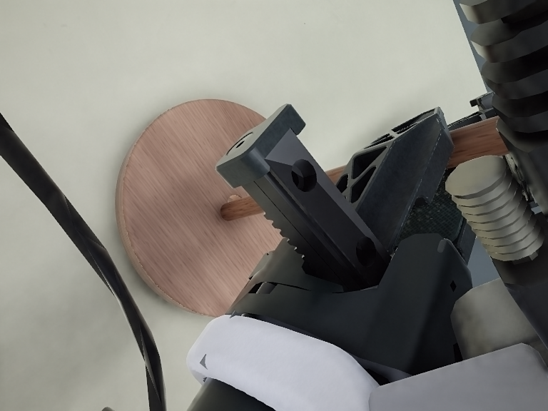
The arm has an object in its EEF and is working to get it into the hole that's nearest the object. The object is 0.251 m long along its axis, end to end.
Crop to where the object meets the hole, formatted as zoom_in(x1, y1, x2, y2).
zoom_in(170, 170, 270, 270)
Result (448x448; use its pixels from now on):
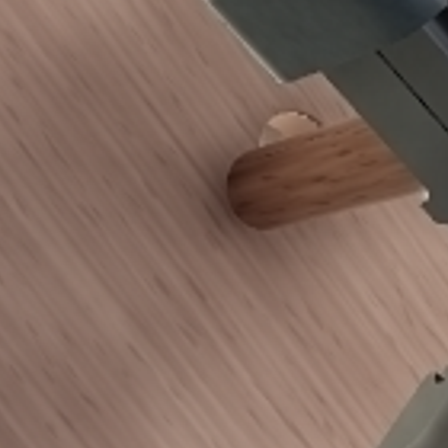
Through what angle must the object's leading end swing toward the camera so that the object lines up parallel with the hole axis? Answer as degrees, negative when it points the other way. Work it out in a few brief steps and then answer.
If it were straight, the object would be seen about 32° from end-on
It's seen about 31° from end-on
Its rear end leans 32 - 31 = 1° toward the camera, so its leading end points away from the camera
Answer: 1
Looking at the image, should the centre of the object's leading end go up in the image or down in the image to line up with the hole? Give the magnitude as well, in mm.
3.5 mm up
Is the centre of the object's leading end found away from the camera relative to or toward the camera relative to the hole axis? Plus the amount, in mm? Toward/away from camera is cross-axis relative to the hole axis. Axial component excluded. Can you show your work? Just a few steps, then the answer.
Leading end at (260, 189), hole at (298, 153)
Gap along the axis ≈ 0.3 mm
Pushed straight in, it lands at (259, 190)
Its miss has a component of 47.5 px toward the camera
Scale that way ≈ 5.78 px/mm
Offset = 47.5 / 5.78 = 8.2 mm
Answer: 8.2 mm toward
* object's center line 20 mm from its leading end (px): (334, 169)
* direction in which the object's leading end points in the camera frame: [-0.60, 0.15, 0.79]
